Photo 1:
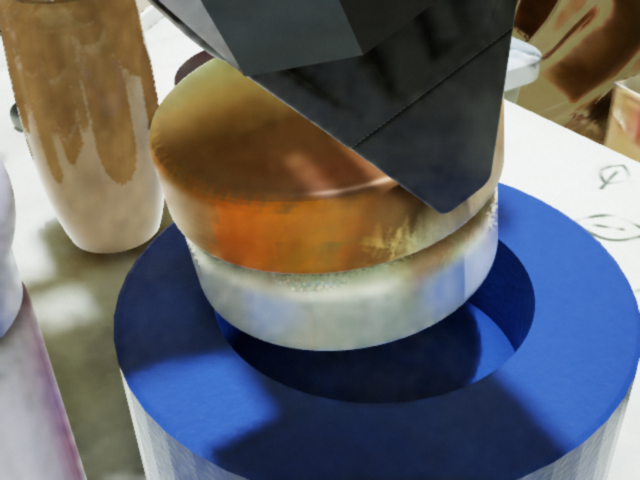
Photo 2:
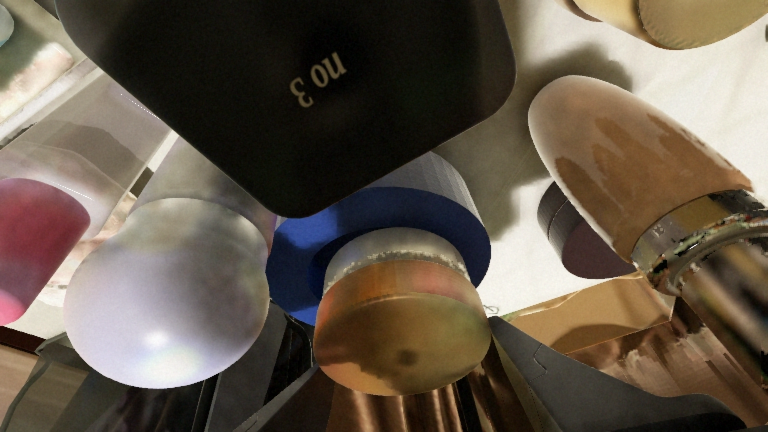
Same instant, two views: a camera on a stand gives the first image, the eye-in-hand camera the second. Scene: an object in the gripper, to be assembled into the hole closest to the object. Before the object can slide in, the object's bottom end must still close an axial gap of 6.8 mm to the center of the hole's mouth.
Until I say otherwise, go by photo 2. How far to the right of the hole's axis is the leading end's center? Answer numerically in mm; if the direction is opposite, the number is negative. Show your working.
Leading end at x=395, y=280, hole at x=378, y=277
Gap along the axis ≈ 6.8 mm
Pushed straight in, it lands at x=394, y=269
Its miss has a component of 16.1 px to the right
Scale that way ≈ 1.98 px/mm
Offset = 16.1 / 1.98 = 8.1 mm
Final answer: 8.1

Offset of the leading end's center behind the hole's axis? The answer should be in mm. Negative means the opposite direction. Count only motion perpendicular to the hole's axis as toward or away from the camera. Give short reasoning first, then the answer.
Photo 2: leading end at x=395, y=280, hole at x=378, y=277
Photo 1: leading end at x=345, y=243, hole at x=372, y=285
Let g be the gap along the axis, d the offset away from photo 2's camera, and s the offset to the right in photo 2
s ≈ 8.1 mm
In photo 2 it looks 2.8 mm out along the axis: 0.8 g + 0.6 d - 0.02 s = 2.8
In photo 1 it looks -6.2 mm across the axis (right is positive): 0.97 d - 0.26 s = -6.2
Solving: g = 6.9 mm, d = -4.2 mm
Final answer: -4.2

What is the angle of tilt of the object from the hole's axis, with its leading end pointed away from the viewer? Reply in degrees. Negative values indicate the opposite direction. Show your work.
If it were straight, the object would be seen about 54° from end-on
It's seen about 47° from end-on
Its rear end leans 54 - 47 = 7° toward the viewer, so its leading end points away from the viewer
Final answer: 7

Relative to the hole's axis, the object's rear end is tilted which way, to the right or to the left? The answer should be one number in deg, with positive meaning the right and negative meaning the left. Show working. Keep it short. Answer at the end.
Leading end at x=395, y=280
30 mm back along its center line: x=401, y=334
If it were straight, that would be at x=404, y=338
The difference has a component of 2.5 px to the left
At about 2.38 px/mm, that's 2.5 / 2.38 = 1.1 mm
Its rear end leans asin(1.1 / 30) = 2° that way, so its leading end points to the right
Final answer: -2

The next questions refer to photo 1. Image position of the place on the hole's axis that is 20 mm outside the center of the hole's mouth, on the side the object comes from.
x=373, y=211

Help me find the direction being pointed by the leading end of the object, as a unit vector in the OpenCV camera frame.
[0.14, 0.77, 0.62]

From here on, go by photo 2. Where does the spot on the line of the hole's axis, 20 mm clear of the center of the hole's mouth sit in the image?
x=382, y=311

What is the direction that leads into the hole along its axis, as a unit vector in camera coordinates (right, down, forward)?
[-0.10, -0.68, 0.73]

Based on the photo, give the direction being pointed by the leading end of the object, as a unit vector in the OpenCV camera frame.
[-0.05, -0.59, 0.81]

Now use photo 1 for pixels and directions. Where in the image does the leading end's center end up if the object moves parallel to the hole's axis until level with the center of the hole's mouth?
x=346, y=267
